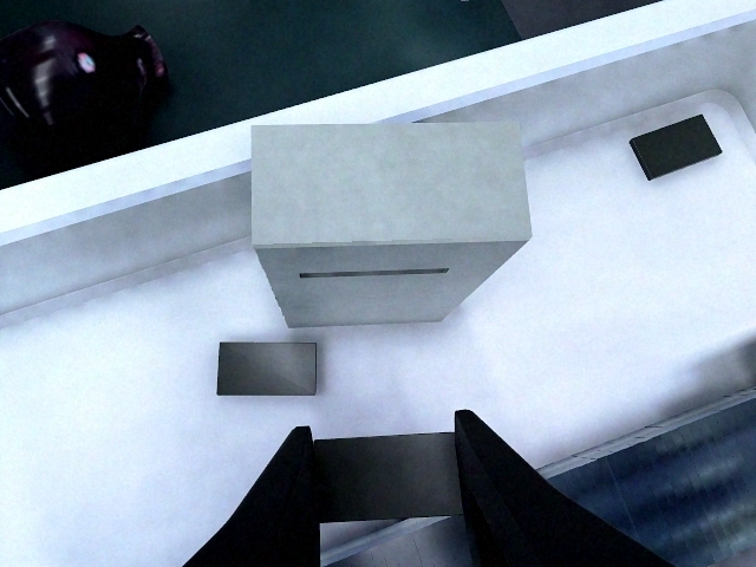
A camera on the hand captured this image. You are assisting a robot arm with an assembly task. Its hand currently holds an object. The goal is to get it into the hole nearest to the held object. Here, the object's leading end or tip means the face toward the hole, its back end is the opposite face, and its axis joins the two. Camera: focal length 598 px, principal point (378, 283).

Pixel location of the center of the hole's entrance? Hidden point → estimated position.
(374, 273)
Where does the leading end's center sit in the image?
(385, 435)
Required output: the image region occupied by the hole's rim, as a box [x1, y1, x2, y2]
[299, 268, 449, 278]
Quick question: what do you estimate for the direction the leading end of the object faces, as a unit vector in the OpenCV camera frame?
[-0.06, -0.97, 0.24]
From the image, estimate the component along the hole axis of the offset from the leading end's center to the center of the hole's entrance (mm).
31.1 mm
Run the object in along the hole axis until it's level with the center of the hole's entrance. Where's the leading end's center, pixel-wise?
(377, 280)
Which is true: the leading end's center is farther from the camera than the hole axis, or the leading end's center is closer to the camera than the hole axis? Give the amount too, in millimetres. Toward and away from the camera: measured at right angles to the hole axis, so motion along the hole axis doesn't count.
farther, 6.2 mm
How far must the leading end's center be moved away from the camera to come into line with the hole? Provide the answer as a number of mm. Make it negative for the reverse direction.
-6.2
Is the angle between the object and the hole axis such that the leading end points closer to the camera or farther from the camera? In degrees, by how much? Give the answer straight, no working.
farther, 1 deg
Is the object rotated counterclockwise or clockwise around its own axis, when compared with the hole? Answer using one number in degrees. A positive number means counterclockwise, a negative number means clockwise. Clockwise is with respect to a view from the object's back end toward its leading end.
5
